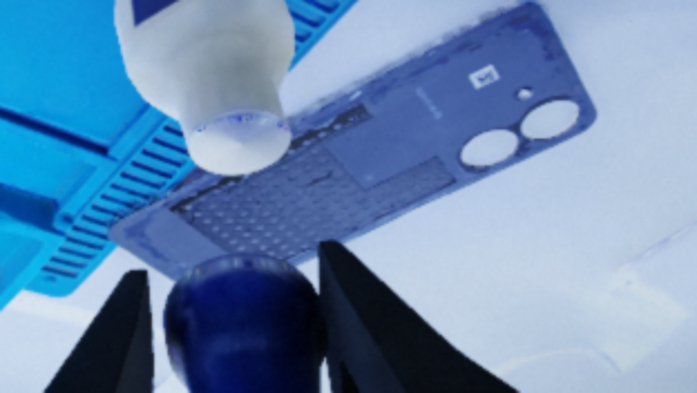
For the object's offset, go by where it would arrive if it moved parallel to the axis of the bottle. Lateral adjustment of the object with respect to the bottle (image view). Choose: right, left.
Right
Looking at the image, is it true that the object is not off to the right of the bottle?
Yes
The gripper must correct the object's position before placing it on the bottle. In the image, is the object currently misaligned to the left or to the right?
To the left
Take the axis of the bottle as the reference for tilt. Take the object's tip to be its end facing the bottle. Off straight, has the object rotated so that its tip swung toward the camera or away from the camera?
Away from the camera
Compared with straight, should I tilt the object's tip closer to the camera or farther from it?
Closer to the camera.
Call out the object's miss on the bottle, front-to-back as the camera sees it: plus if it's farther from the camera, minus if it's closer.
+4.8 mm
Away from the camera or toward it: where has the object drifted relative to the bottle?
Away from it
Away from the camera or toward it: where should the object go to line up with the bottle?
Toward it
